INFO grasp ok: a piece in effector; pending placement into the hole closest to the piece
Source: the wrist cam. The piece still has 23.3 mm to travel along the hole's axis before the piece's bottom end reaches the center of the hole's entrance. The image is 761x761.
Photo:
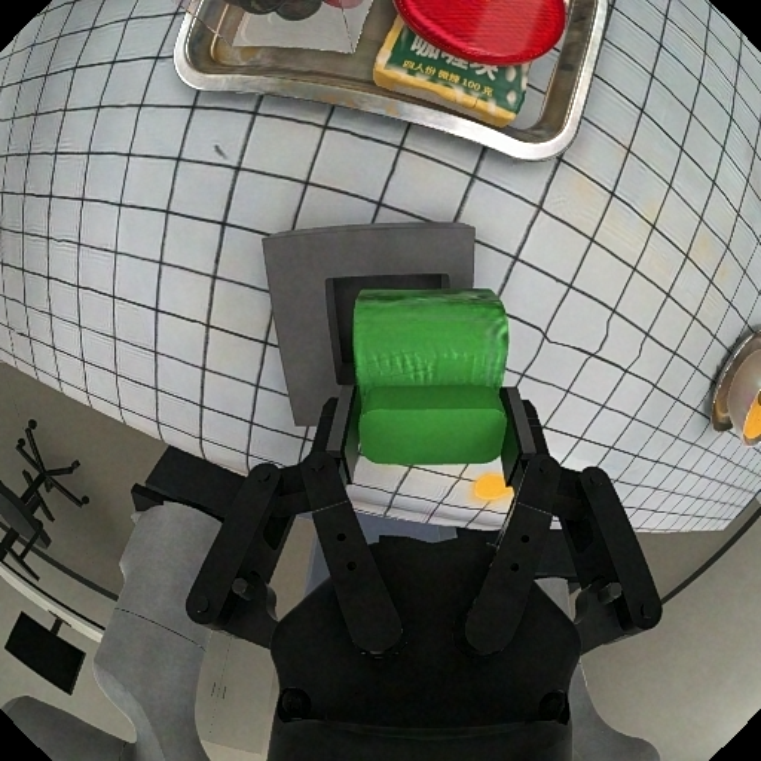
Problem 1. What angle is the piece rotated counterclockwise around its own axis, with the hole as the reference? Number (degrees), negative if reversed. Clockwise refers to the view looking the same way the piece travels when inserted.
0

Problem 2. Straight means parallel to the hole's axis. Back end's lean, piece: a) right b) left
b

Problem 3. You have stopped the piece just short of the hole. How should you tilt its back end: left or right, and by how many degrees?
Right, 4°
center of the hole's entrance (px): (389, 332)
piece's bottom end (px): (426, 347)
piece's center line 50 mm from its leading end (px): (430, 400)
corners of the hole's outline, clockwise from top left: (323, 278), (450, 273), (446, 381), (335, 385)
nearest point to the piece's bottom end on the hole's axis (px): (389, 350)
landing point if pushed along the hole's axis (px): (421, 330)
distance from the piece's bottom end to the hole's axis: 18.8 mm
